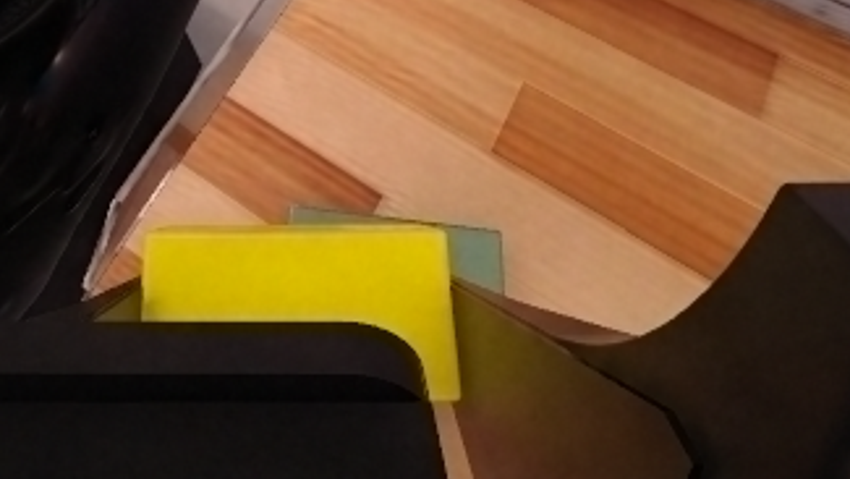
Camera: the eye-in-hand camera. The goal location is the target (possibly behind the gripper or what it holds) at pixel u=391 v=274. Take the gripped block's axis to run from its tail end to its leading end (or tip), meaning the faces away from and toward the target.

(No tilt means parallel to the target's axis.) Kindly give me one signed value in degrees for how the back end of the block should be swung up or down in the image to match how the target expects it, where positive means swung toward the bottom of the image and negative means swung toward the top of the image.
-10°
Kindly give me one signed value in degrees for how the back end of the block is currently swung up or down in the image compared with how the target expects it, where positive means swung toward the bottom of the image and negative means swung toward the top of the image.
+10°
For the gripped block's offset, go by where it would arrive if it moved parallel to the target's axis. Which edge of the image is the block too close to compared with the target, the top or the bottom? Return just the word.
bottom
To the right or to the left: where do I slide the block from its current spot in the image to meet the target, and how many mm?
To the right, 26.5 mm
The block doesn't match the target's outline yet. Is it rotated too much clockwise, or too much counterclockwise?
It's rotated too much counterclockwise.
